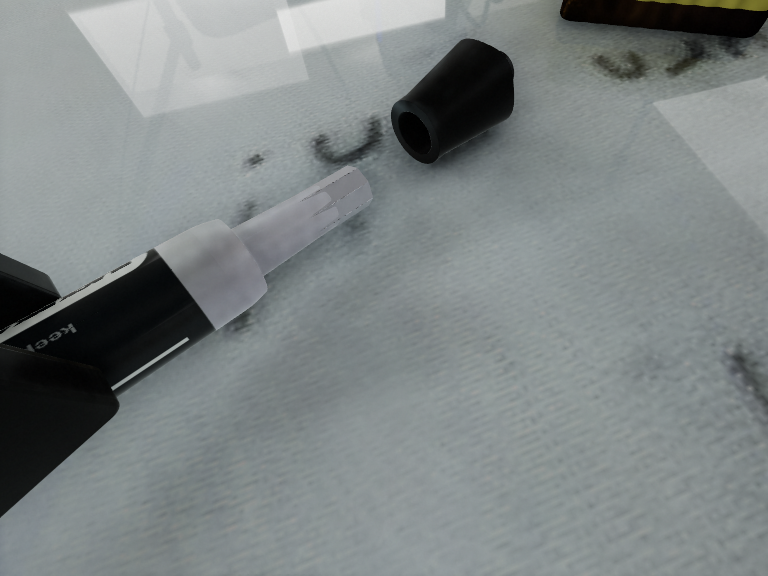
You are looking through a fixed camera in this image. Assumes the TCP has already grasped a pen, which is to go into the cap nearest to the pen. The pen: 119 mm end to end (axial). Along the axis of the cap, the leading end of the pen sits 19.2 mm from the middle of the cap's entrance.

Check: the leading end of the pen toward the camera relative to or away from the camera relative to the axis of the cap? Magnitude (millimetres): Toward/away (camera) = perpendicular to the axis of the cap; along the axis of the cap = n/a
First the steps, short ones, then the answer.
Leading end at [358, 185], cap at [414, 133]
Gap along the axis ≈ 19.2 mm
Pushed straight in, it lands at [423, 136]
Its miss has a component of 6.3 px toward the camera
Scale that way ≈ 2.51 px/mm
Offset = 6.3 / 2.51 = 2.5 mm
So: Toward, 2.5 mm
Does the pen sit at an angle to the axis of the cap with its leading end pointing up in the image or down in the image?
Down
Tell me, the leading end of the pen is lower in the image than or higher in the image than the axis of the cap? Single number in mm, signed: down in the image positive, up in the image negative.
1.6
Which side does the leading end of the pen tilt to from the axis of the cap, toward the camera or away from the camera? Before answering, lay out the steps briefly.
If it were straight, the pen would be seen about 69° from end-on
It's seen about 61° from end-on
Its tail end leans 69 - 61 = 8° toward the camera, so its leading end points away from the camera
So: Away
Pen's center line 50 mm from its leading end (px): [115, 333]
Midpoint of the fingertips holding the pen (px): [21, 389]
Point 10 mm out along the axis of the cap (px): [381, 158]
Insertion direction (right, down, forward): [0.73, -0.64, 0.26]
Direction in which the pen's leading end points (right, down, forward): [0.72, -0.56, 0.40]
